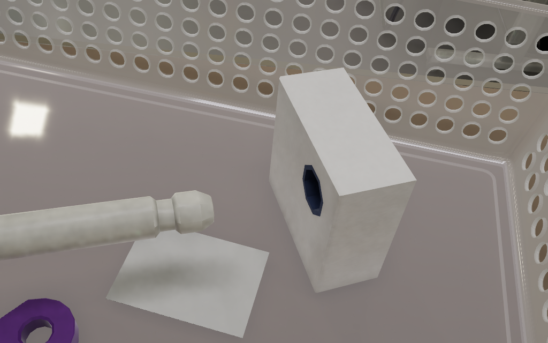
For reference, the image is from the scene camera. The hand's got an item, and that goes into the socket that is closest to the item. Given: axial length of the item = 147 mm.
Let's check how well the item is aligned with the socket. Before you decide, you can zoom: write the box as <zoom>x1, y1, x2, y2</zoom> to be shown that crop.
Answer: <zoom>50, 3, 390, 343</zoom>
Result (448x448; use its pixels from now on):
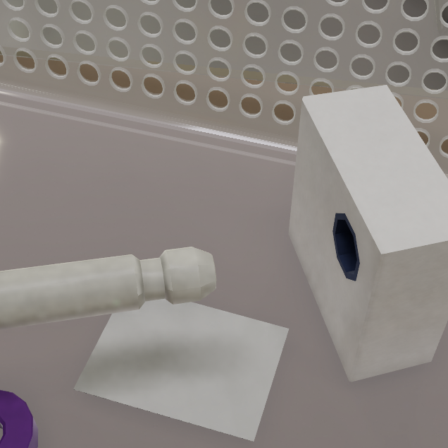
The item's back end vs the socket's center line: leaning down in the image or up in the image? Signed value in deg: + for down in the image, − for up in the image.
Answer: -4
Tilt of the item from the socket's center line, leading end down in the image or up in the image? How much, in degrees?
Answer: 4° down
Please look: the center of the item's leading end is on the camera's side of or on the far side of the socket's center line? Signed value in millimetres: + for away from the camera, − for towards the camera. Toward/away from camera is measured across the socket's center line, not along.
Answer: -5.6
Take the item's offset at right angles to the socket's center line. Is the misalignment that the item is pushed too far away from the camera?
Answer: No
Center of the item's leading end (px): (213, 270)
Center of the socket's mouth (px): (345, 246)
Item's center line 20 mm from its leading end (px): (125, 283)
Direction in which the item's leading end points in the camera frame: [0.96, -0.12, 0.25]
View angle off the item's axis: 82°
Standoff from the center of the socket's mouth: 34.7 mm
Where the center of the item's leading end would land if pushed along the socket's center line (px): (352, 243)
